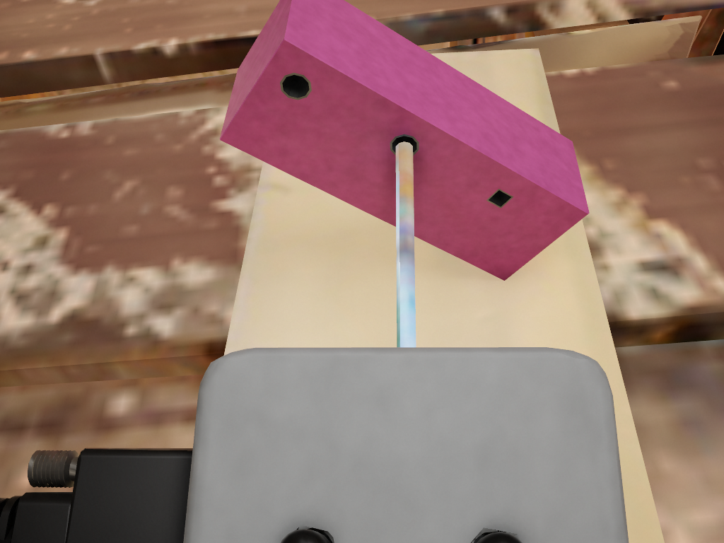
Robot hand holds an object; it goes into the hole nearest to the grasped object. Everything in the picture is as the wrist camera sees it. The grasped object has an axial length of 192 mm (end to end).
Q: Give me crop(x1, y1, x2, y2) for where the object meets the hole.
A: crop(360, 100, 480, 220)
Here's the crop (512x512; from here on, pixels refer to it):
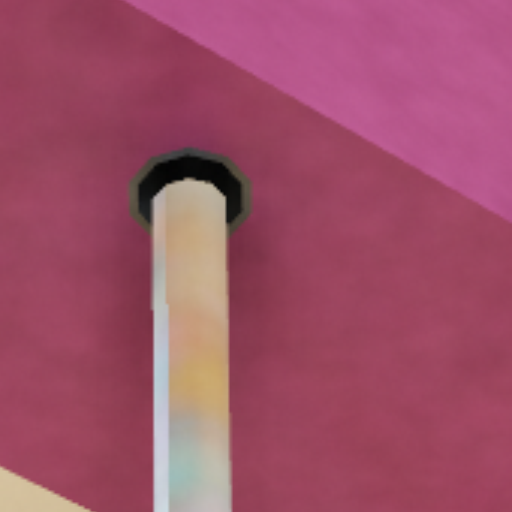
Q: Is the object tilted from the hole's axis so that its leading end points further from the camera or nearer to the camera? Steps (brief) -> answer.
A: If it were straight, the object would be seen about 39° from end-on
It's seen about 45° from end-on
Its tail end leans 45 - 39 = 6° further from the camera, so its leading end points nearer to the camera
Answer: nearer
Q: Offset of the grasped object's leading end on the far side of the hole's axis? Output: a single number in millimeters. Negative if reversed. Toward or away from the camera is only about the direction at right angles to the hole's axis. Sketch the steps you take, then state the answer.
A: Leading end at (189, 193), hole at (190, 198)
Gap along the axis ≈ 1.3 mm
Pushed straight in, it lands at (189, 183)
Its miss has a component of 14.9 px nearer to the camera
Scale that way ≈ 9.13 px/mm
Offset = 14.9 / 9.13 = 1.6 mm
Answer: -1.6
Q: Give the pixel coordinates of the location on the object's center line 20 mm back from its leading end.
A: (191, 365)
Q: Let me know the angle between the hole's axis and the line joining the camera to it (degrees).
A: 39
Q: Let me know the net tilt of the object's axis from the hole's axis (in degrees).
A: 6
